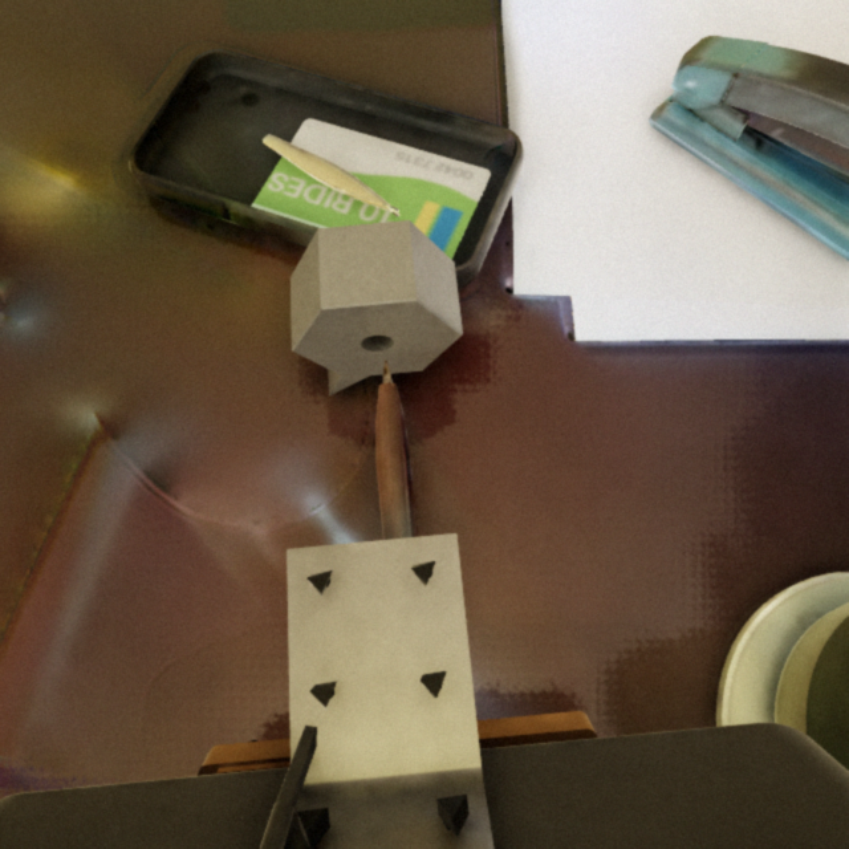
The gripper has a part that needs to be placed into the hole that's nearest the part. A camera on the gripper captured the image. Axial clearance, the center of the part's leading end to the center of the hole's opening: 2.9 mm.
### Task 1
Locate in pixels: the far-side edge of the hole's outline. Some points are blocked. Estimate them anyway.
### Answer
(378, 351)
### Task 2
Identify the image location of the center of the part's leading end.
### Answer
(385, 360)
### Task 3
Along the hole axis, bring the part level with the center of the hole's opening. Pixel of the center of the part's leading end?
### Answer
(385, 352)
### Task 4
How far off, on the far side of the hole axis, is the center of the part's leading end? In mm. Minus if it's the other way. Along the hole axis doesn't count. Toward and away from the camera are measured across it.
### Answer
6
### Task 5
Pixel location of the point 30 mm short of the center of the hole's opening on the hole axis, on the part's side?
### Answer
(383, 435)
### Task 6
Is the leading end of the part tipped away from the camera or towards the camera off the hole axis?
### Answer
Towards
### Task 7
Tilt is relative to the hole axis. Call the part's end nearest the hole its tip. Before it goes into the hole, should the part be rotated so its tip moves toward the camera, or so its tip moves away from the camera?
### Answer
It should be rotated so its tip moves away from the camera.
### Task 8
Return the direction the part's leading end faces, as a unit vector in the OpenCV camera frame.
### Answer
[-0.09, -0.96, 0.28]
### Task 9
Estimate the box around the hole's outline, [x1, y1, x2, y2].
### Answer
[360, 335, 393, 351]
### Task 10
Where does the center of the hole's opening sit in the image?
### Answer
(377, 343)
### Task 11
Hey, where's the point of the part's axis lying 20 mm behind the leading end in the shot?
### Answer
(390, 421)
